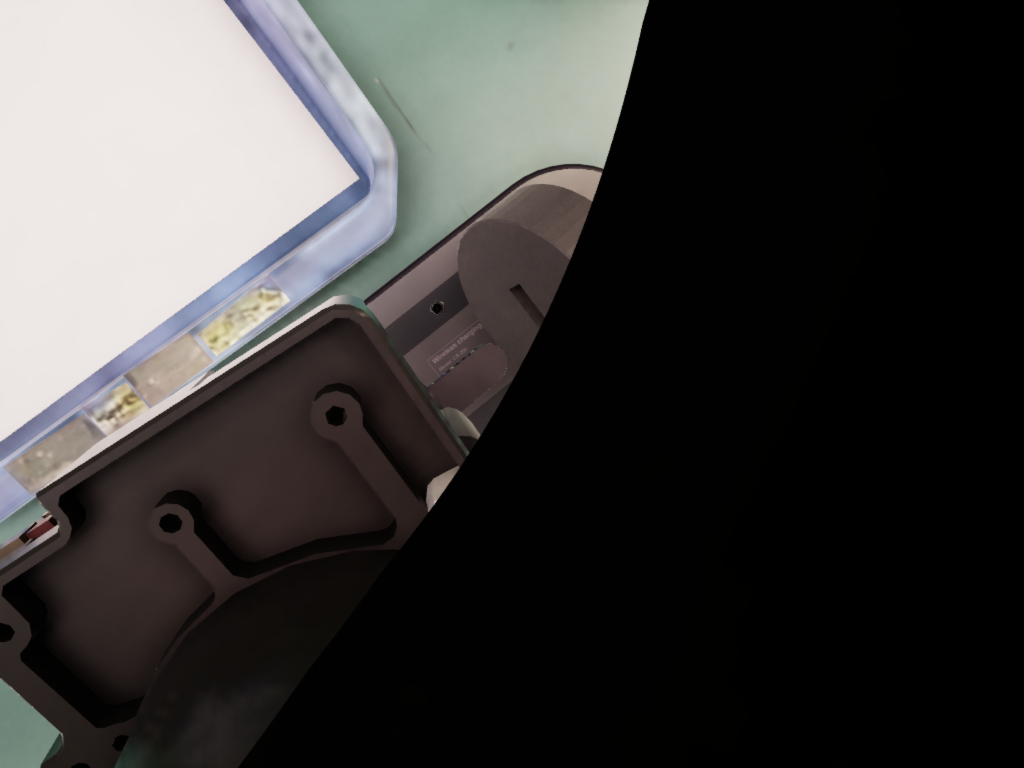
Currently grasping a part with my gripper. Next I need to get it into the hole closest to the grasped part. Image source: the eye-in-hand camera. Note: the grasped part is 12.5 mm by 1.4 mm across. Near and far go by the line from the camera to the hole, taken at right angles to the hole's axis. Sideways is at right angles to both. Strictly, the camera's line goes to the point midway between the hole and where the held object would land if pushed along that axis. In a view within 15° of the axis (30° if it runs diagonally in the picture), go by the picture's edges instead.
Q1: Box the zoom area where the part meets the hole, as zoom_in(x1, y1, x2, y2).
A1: zoom_in(420, 270, 630, 480)
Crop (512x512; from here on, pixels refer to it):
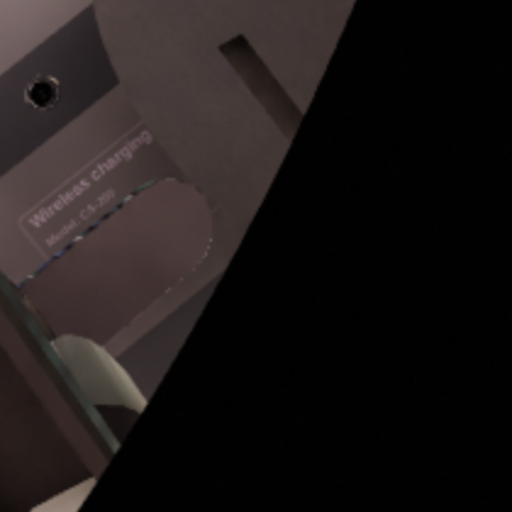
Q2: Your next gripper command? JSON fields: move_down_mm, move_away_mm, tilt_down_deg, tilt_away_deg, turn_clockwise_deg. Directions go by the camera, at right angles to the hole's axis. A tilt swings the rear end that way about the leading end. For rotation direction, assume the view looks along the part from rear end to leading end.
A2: {"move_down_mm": -3.9, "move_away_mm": -3.1, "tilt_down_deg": 4, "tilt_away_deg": -5, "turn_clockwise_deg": -8}
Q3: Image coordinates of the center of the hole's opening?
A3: (269, 94)
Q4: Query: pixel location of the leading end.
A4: (202, 199)
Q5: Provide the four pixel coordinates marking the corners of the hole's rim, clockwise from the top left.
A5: (217, 46), (241, 33), (323, 141), (296, 152)
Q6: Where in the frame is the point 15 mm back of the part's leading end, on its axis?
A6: (116, 270)
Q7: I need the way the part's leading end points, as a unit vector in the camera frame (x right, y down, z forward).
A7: [0.70, -0.60, 0.39]
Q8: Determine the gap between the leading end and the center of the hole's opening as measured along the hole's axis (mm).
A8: 16.3
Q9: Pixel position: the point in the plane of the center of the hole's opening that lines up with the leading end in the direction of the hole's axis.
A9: (280, 124)
